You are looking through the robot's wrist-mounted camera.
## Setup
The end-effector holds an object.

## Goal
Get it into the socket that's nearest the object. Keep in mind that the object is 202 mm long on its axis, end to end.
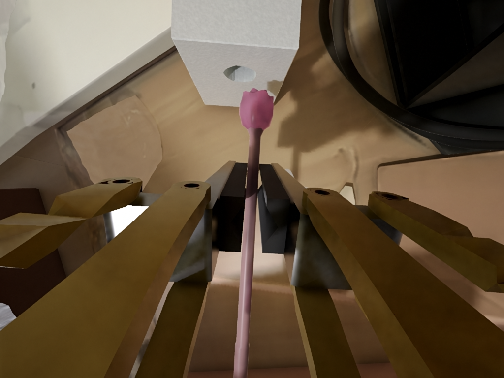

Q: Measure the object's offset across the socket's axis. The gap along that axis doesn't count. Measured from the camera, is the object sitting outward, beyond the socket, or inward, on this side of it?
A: Inward
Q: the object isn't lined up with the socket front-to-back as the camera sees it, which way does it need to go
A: back, away from the camera
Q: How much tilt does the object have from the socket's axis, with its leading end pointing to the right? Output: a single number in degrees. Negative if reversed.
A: 1
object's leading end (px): (257, 92)
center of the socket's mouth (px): (240, 74)
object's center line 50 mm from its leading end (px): (252, 176)
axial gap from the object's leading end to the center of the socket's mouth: 15.1 mm
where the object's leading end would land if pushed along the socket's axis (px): (259, 66)
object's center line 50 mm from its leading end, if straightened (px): (253, 176)
